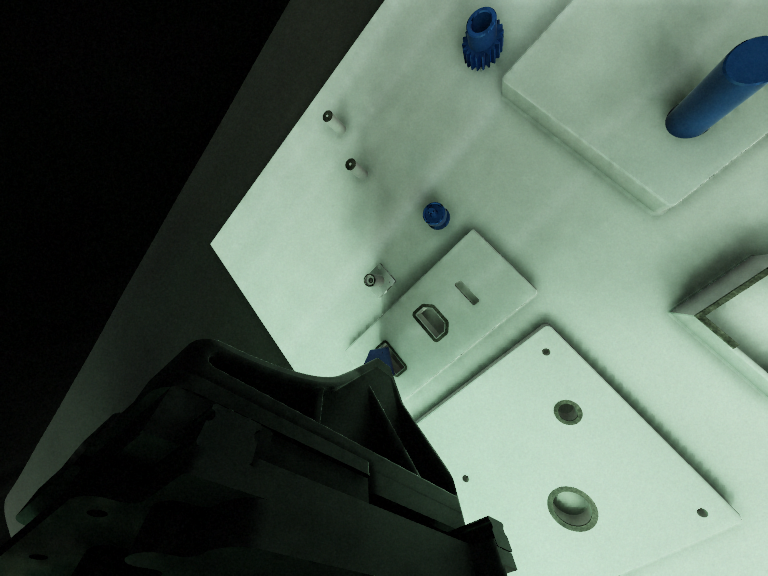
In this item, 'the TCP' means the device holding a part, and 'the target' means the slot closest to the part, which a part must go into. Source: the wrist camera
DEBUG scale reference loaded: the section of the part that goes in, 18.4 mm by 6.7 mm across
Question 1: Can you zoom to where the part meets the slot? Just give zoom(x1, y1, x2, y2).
zoom(330, 320, 430, 420)
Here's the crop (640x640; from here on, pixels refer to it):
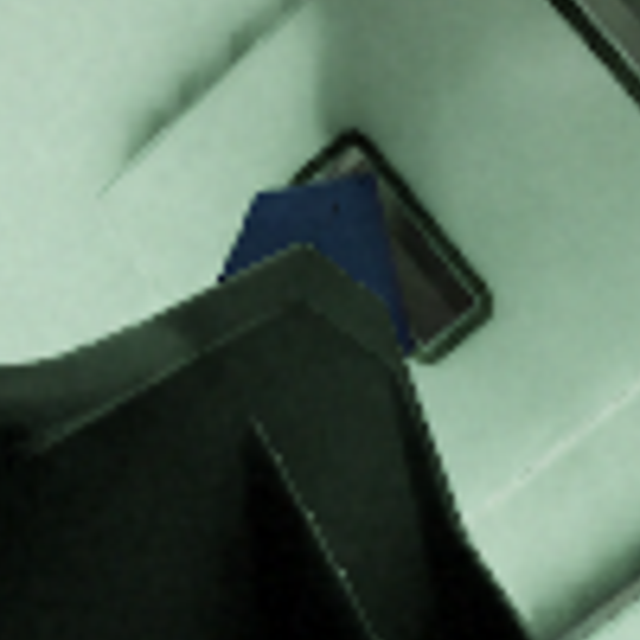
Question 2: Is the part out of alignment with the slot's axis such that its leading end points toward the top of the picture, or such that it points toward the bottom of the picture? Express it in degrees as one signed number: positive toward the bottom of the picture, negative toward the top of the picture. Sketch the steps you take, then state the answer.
Leading end at x=363, y=263
10 mm back along its center line: x=329, y=292
If it were straight, that would be at x=325, y=288
The difference has a component of 4.2 px toward the bottom of the picture
At about 10.46 px/mm, that's 4.2 / 10.46 = 0.4 mm
Its tail end leans asin(0.4 / 10) = 2° that way, so its leading end points toward the top of the picture
Answer: -2
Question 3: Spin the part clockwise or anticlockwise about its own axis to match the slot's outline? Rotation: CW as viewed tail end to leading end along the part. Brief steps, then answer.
Across its leading end, its midline runs from x=344, y=174 to x=383, y=353
Matched to the slot, that would run from x=305, y=192 to x=423, y=336
So it's rolled about 30° clockwise
Answer: anticlockwise
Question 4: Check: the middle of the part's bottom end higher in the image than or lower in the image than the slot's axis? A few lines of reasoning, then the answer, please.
Leading end at x=363, y=263, slot at x=387, y=246
Gap along the axis ≈ 1.3 mm
Pushed straight in, it lands at x=368, y=260
Its miss has a component of 16.2 px toward the bottom of the picture
Scale that way ≈ 9.89 px/mm
Offset = 16.2 / 9.89 = 1.6 mm
Answer: lower
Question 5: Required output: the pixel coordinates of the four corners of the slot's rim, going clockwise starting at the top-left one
x=305, y=192, x=352, y=150, x=472, y=301, x=423, y=344
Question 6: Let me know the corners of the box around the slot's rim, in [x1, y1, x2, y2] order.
[305, 150, 472, 344]
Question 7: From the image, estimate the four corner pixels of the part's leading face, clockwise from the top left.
x=314, y=178, x=374, y=169, x=414, y=349, x=353, y=357
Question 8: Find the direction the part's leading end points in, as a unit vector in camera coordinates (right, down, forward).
[0.34, -0.04, 0.94]
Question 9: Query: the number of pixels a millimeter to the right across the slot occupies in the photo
9.3
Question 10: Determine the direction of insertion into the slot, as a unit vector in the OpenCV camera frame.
[0.38, 0.00, 0.92]
